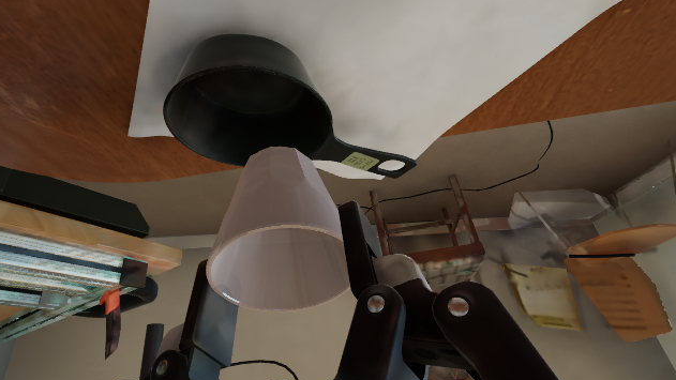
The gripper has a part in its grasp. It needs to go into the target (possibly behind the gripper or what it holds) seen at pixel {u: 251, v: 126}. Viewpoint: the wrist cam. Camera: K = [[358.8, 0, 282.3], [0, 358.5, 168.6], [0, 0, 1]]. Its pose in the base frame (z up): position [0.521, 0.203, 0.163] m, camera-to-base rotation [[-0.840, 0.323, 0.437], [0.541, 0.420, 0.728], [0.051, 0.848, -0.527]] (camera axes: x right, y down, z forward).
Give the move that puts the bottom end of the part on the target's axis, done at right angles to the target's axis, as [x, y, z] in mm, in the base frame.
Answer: [11.8, -6.4, 0.0]
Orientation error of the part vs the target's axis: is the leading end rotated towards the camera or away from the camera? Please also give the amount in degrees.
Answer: 16° away
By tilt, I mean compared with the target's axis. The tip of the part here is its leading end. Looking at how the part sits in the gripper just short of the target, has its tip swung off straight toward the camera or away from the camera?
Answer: Its tip has swung 16° away from the camera.
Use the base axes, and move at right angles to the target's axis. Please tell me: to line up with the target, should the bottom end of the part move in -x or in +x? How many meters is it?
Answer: 0.0118 m +x
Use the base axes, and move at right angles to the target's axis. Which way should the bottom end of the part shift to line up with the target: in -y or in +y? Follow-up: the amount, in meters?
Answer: 0.0064 m -y
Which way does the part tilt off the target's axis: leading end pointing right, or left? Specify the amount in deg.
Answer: 0°
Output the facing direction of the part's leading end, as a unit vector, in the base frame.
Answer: [0.15, 0.24, -0.96]
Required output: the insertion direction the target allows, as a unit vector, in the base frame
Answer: [0.00, 0.00, -1.00]
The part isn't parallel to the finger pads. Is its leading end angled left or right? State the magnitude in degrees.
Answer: 1° left
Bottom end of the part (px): (278, 172)
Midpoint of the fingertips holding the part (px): (283, 237)
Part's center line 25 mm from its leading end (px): (280, 210)
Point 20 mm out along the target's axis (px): (251, 157)
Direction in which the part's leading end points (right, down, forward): [-0.05, -0.66, 0.75]
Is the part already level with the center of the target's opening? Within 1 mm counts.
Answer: No
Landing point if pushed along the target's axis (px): (275, 124)
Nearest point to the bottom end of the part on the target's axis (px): (251, 175)
